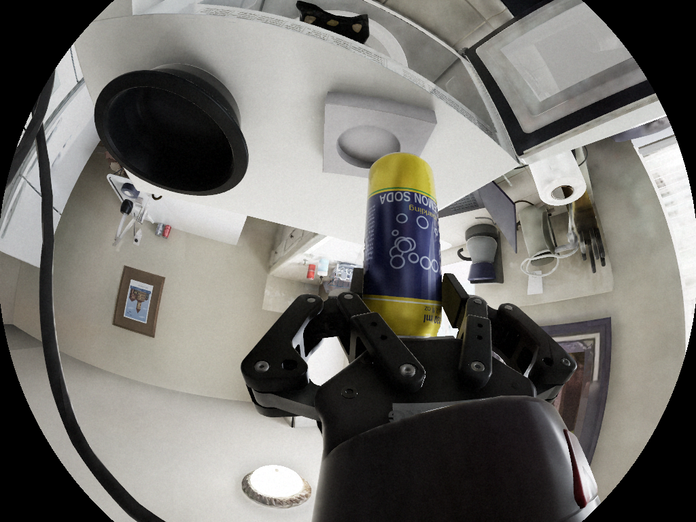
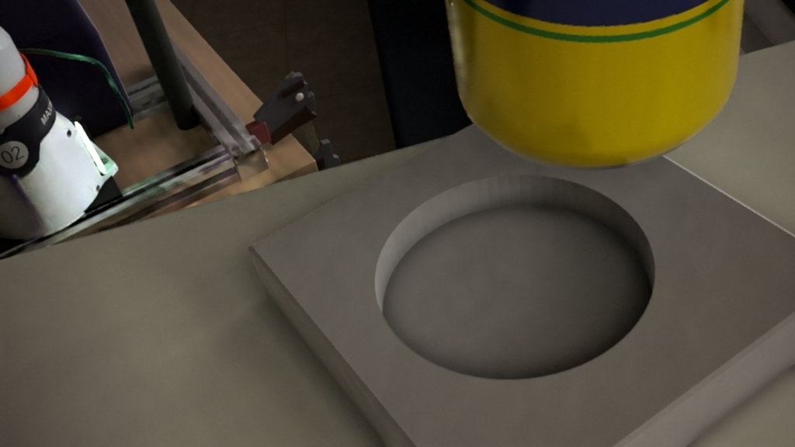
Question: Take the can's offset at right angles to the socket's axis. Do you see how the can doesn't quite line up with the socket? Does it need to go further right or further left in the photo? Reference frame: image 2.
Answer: It needs to go further left.
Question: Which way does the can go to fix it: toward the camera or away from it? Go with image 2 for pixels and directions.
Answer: Toward the camera, 24.1 mm.
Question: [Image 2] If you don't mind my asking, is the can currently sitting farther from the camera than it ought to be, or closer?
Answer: farther
